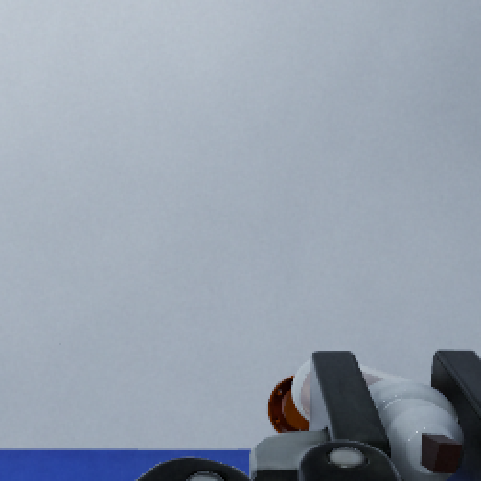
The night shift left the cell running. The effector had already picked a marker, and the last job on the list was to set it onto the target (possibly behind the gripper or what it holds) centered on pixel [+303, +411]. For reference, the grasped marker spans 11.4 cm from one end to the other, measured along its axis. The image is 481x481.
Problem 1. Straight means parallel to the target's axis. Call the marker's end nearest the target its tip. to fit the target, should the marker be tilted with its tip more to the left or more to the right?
right

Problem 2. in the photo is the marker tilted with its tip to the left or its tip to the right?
left

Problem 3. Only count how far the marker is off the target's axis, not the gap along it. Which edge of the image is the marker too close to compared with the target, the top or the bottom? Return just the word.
top

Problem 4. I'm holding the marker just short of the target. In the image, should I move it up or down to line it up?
down

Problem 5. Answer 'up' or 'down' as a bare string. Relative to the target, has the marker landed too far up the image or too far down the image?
up

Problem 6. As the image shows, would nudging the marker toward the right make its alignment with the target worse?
Yes

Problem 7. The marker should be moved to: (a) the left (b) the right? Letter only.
a

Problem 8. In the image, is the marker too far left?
No
